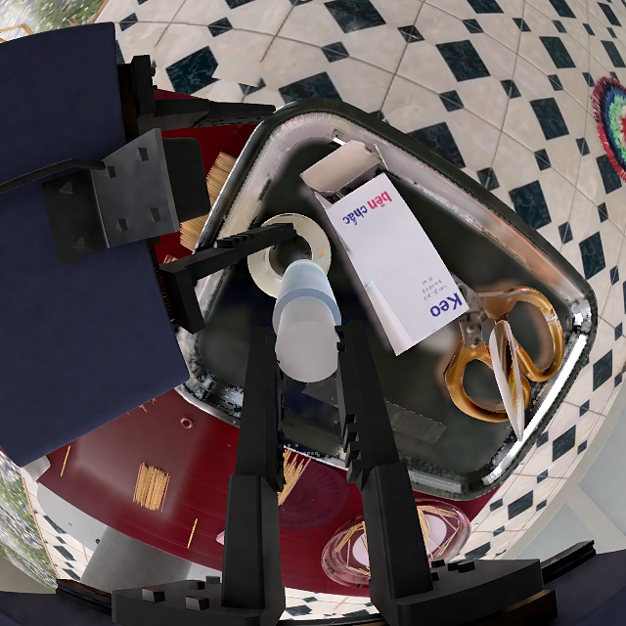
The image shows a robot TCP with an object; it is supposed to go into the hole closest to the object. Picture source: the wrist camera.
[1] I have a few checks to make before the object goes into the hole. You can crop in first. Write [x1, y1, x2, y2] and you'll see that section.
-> [220, 210, 360, 350]
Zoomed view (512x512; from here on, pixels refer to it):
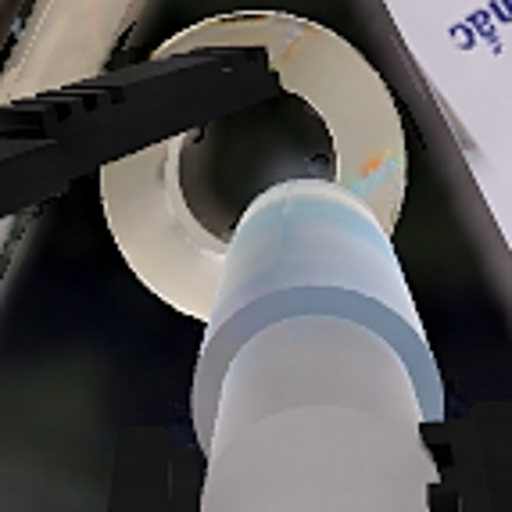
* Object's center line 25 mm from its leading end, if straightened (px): (310, 280)
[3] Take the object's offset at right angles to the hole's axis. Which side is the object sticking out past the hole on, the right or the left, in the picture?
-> right
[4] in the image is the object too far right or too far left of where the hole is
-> too far right
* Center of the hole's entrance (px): (251, 170)
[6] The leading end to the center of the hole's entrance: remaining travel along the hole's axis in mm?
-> Unclear when looking along the axis: about 7 to 26 mm. A look from the side would settle it.
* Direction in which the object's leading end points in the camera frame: [-0.03, -0.31, 0.95]
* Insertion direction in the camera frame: [-0.03, -0.22, 0.97]
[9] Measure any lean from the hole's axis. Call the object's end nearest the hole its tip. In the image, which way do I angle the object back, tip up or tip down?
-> Tip down
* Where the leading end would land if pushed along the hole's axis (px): (309, 239)
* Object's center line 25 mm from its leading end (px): (311, 299)
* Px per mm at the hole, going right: 6.5
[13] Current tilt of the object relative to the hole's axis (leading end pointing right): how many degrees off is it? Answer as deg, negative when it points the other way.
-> -0.4
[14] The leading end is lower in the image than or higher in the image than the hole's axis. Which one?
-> Lower
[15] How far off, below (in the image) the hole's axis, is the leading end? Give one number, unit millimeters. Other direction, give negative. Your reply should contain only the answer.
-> 10.7
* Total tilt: 5.1°
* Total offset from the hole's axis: 13.9 mm
